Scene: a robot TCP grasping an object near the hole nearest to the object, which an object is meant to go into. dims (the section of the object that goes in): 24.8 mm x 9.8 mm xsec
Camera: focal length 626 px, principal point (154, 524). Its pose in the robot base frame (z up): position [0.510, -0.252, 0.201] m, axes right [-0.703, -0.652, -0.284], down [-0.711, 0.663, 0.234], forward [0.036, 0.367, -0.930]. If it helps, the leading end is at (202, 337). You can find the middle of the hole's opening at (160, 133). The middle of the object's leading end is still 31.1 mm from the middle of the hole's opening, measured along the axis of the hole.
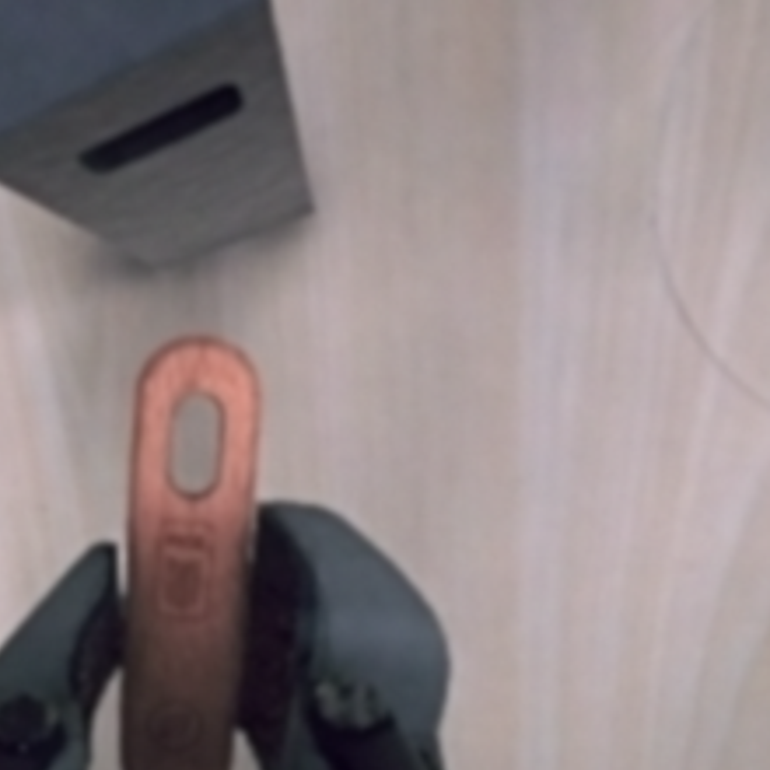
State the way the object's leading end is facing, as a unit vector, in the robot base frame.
[0.65, -0.75, -0.09]
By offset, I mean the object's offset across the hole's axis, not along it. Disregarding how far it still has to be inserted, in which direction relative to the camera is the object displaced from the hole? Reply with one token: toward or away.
away
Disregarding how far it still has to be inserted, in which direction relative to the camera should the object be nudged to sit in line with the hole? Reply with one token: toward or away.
toward
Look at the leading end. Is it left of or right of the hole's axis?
Left
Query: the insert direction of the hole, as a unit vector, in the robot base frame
[0.87, -0.50, 0.00]
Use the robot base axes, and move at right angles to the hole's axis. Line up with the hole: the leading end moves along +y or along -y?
-y
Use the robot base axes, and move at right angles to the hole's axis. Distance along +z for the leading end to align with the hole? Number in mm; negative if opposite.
14.3
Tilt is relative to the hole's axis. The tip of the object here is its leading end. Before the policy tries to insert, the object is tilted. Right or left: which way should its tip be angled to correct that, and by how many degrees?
Left, 20 degrees
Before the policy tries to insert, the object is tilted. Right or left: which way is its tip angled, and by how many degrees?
Right, 20 degrees
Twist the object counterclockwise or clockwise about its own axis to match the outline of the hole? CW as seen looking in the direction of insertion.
Counterclockwise
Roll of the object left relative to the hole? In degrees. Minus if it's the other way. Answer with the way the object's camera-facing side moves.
-14
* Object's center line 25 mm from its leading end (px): (193, 467)
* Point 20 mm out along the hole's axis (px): (194, 258)
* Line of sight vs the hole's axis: 68°
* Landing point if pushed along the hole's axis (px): (156, 171)
